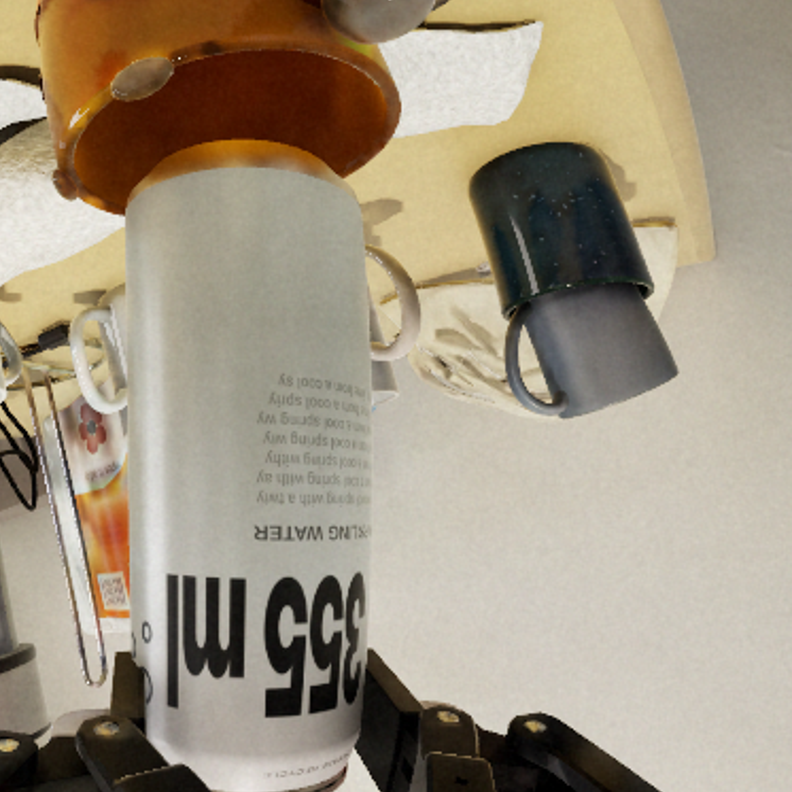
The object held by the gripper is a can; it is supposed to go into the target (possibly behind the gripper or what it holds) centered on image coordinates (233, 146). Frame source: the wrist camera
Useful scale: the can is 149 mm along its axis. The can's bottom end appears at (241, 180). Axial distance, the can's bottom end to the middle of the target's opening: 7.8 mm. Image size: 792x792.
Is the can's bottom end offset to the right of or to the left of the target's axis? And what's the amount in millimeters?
left, 1 mm
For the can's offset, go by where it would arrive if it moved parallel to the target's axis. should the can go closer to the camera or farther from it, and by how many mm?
closer to the camera, 5 mm
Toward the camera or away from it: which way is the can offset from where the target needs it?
Away
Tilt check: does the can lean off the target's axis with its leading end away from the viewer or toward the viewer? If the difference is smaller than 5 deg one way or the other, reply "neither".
neither
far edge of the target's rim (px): (252, 208)
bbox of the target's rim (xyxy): [73, 50, 387, 217]
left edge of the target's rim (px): (83, 190)
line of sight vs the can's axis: 63 deg
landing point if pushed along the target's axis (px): (233, 156)
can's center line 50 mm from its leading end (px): (248, 366)
